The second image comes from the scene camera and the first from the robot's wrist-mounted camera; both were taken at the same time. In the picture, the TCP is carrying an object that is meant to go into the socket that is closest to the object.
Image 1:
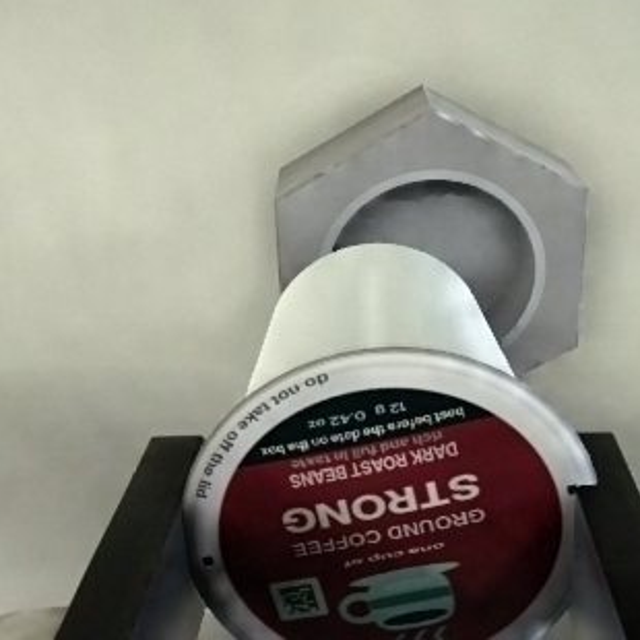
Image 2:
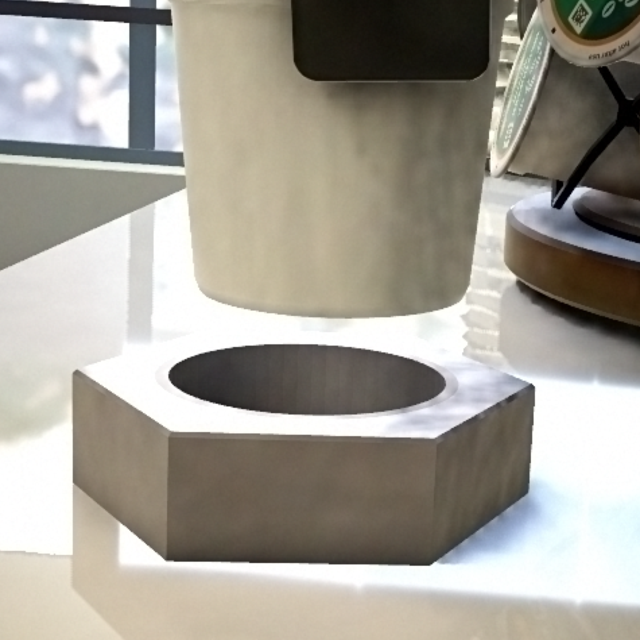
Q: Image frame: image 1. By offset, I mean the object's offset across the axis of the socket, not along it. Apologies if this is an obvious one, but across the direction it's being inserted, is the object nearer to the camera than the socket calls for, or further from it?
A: further
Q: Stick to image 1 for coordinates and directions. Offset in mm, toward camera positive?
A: -1.4 mm
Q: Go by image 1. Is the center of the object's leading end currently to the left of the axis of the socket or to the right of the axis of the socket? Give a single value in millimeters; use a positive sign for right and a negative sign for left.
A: -11.5
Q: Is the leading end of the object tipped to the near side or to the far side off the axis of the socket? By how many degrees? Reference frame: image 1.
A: 0.8 degrees to the far side
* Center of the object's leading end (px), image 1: (375, 335)
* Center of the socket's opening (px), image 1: (431, 277)
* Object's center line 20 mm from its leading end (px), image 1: (381, 408)
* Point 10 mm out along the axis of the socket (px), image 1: (437, 304)
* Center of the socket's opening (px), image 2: (308, 376)
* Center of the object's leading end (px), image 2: (332, 292)
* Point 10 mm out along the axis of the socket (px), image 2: (311, 308)
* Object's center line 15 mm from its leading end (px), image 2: (335, 181)
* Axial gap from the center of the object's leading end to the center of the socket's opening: 14.7 mm
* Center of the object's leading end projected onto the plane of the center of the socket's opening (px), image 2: (328, 398)
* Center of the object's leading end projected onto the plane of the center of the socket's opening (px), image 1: (371, 292)
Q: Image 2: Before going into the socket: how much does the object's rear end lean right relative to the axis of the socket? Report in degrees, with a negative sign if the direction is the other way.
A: -0.8
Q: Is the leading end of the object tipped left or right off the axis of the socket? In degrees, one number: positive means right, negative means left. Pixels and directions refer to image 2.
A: +0.8
